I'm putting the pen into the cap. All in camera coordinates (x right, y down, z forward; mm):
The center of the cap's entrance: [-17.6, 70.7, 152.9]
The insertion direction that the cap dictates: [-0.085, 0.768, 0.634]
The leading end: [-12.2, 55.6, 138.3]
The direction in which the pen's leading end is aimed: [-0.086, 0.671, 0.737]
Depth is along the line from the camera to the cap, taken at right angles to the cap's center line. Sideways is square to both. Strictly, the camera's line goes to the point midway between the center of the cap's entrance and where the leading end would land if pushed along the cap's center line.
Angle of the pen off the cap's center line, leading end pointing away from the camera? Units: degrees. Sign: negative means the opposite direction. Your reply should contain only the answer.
8

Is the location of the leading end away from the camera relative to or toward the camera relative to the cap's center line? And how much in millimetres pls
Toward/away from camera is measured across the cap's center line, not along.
1.8 mm toward

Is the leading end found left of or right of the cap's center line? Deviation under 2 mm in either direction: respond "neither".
right

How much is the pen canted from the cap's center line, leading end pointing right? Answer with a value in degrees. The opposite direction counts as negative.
0
